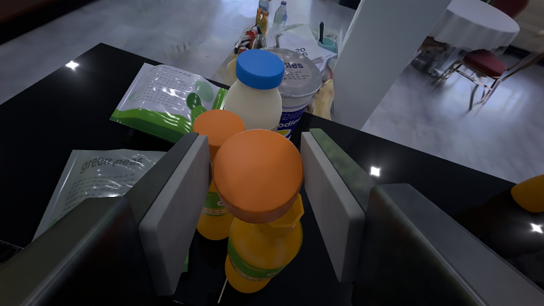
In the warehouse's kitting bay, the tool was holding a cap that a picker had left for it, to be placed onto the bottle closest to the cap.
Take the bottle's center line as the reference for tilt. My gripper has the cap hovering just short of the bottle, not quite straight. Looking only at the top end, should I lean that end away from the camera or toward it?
Away from the camera.

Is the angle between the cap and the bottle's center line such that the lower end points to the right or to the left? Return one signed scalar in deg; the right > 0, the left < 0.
4

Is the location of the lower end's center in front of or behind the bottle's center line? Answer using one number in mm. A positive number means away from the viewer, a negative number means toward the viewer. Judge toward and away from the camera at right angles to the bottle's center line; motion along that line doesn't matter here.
-11

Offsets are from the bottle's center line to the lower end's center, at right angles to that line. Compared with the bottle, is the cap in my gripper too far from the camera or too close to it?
It's too close to the camera.

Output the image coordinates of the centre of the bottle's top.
(280, 203)

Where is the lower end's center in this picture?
(258, 183)

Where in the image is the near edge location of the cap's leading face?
(243, 221)

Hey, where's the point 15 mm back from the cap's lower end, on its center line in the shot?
(258, 169)

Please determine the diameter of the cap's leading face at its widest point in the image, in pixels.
79 px

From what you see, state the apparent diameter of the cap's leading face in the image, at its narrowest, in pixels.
75 px

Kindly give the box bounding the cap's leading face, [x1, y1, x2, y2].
[219, 149, 297, 224]

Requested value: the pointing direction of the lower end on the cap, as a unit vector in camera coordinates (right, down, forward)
[-0.04, 0.45, 0.89]

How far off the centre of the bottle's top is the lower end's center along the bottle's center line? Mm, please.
29 mm

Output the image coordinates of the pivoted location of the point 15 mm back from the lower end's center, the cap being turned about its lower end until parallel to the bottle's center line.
(264, 163)

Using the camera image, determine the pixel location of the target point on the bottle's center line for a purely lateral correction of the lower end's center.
(294, 174)

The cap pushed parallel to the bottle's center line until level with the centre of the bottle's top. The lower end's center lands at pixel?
(250, 212)
